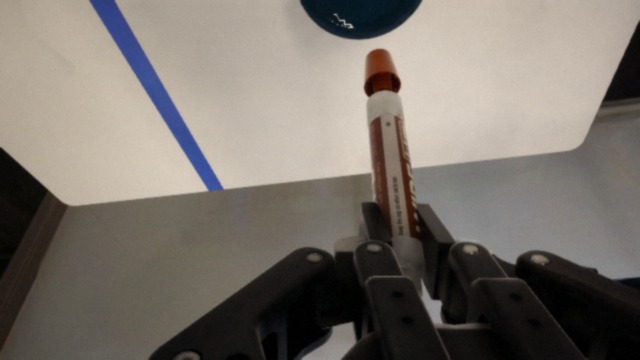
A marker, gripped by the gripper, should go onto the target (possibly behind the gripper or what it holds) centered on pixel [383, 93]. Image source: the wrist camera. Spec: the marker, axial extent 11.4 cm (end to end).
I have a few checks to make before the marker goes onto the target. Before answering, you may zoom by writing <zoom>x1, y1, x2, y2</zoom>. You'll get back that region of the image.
<zoom>310, 80, 410, 180</zoom>
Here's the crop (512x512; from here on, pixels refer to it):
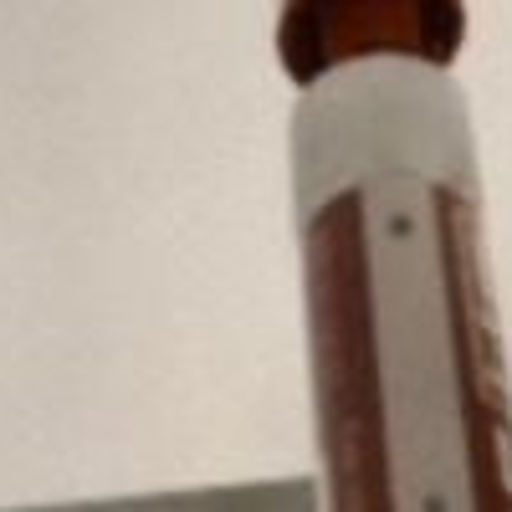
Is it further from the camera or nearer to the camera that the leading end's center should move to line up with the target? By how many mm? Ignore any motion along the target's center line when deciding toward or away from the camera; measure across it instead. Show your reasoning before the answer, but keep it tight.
Leading end at (378, 122), target at (376, 70)
Gap along the axis ≈ 2.7 mm
Pushed straight on, it lands at (375, 105)
Its miss has a component of 33.7 px further from the camera
Scale that way ≈ 7.92 px/mm
Offset = 33.7 / 7.92 = 4.3 mm
So: Nearer, 4.3 mm
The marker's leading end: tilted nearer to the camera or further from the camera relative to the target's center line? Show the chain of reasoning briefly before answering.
If it were straight, the marker would be seen about 41° from end-on
It's seen about 42° from end-on
Its back end leans 42 - 41 = 1° further from the camera, so its leading end points nearer to the camera
So: Nearer
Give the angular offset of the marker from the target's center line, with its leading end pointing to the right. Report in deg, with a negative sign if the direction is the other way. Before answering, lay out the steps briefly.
Leading end at (378, 122)
30 mm back along its center line: (403, 349)
If it were straight, that would be at (410, 342)
The difference has a component of 7.3 px to the left
At about 11.36 px/mm, that's 7.3 / 11.36 = 0.6 mm
Its back end leans asin(0.6 / 30) = 1° that way, so its leading end points to the right
So: 1
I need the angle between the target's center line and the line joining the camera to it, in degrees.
39°
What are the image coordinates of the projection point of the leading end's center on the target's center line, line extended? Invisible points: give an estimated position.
(379, 88)
